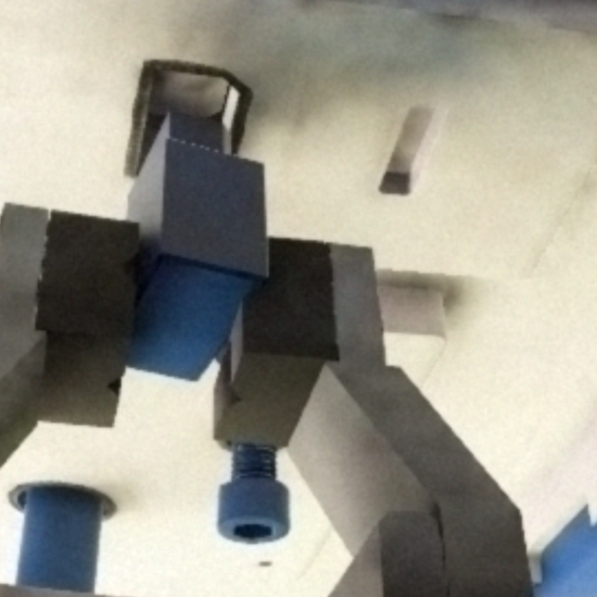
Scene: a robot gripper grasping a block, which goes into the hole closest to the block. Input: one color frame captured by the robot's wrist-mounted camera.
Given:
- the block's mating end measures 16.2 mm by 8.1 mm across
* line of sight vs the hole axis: 47°
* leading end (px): [180, 162]
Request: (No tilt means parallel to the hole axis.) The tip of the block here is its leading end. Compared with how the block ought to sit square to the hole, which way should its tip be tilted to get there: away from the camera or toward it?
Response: Toward it
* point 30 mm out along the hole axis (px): [174, 331]
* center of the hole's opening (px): [187, 130]
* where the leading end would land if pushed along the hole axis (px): [182, 126]
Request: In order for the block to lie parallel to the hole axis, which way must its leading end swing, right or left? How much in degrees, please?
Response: right, 1°
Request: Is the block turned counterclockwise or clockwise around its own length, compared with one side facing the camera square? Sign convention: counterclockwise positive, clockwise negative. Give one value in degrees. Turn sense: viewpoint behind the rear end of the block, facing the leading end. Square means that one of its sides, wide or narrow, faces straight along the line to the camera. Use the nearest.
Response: -18
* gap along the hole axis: 6 mm
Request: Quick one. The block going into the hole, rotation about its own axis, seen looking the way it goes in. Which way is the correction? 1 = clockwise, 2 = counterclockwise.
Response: 2
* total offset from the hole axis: 1 mm
